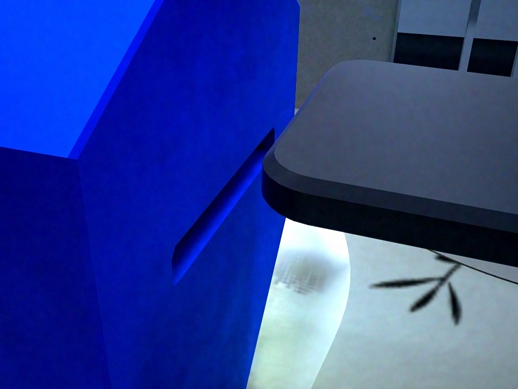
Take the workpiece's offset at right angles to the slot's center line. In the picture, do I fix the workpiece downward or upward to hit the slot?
Fix it downward in the picture.

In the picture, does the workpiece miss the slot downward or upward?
It misses upward in the picture.

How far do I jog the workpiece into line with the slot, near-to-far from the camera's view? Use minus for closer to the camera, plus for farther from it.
+18 mm
